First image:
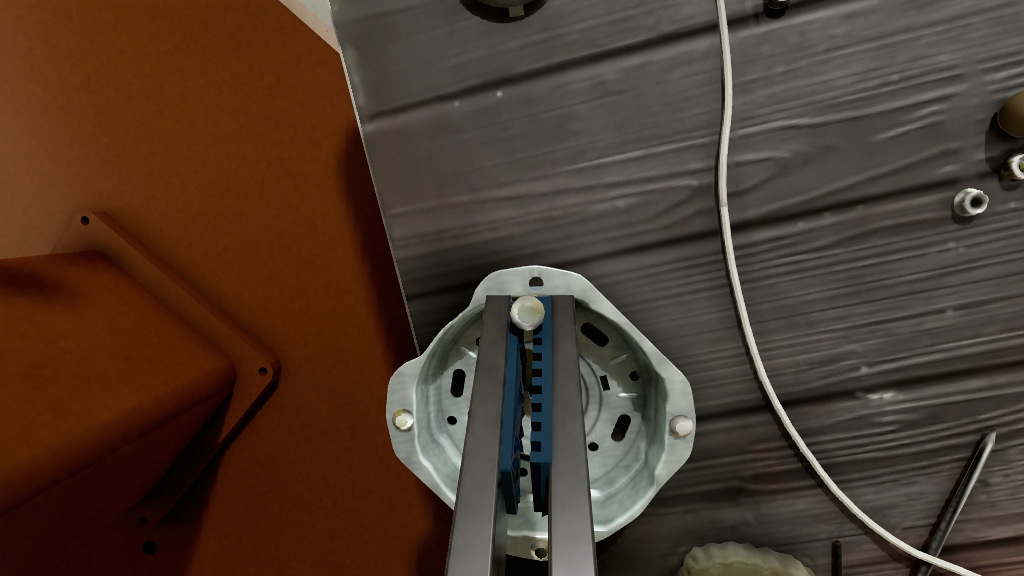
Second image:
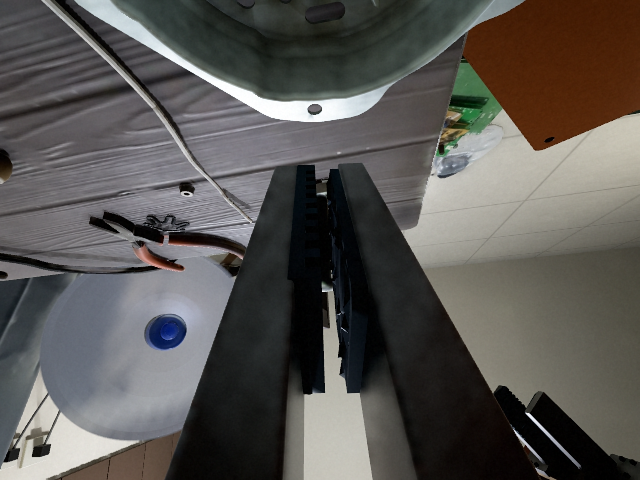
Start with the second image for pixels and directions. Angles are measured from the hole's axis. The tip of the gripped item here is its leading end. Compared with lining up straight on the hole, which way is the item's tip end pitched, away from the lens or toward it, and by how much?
Toward the lens, 5.1°

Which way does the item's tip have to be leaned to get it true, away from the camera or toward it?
Away

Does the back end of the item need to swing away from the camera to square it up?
No
